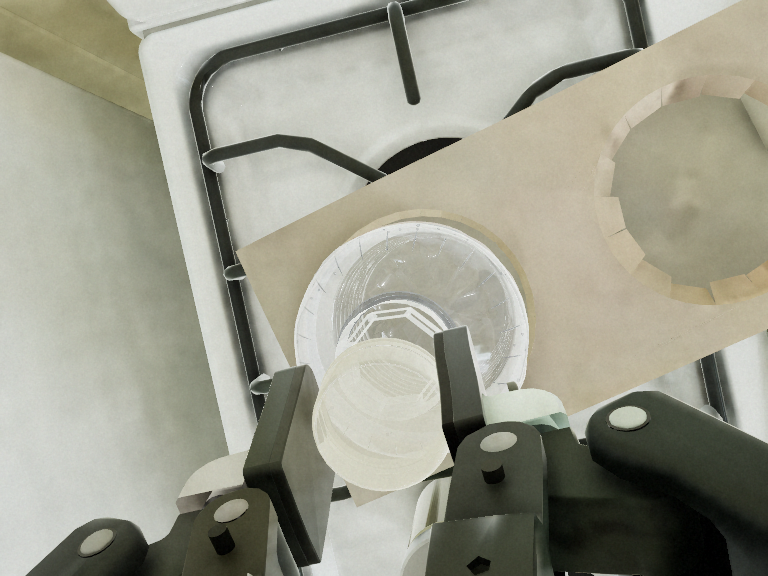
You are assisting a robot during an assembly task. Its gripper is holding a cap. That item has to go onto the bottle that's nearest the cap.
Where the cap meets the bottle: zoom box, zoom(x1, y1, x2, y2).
zoom(260, 240, 550, 530)
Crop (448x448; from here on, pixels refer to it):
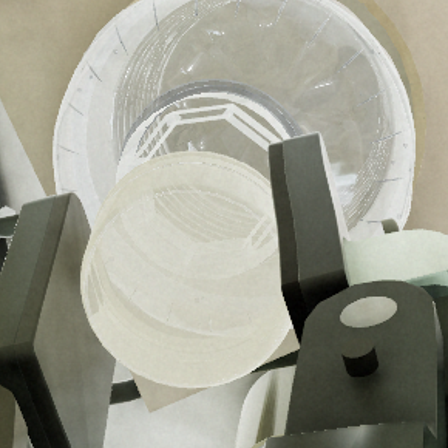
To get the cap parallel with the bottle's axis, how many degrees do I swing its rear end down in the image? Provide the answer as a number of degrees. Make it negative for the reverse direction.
-10.2
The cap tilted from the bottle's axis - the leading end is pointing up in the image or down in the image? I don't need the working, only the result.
up
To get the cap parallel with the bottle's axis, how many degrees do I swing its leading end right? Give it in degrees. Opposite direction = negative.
2.8
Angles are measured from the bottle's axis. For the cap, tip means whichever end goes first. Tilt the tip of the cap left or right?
Right
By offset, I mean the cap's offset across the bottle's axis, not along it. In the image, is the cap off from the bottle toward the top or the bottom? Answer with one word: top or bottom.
bottom
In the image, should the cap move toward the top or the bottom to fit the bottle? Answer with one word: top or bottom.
top
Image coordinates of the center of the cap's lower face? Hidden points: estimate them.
x=194, y=251
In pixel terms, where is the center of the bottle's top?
x=206, y=187
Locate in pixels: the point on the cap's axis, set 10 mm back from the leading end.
x=190, y=280
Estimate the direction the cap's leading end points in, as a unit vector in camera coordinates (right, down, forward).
[0.06, -0.21, 0.98]
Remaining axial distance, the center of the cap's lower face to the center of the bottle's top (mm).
Unclear from nearly end-on: roughly 0 to 8 mm. A look from the side would settle it.
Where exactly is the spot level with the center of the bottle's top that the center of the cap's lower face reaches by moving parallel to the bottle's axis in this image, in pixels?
x=198, y=245
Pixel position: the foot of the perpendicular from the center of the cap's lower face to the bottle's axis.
x=203, y=191
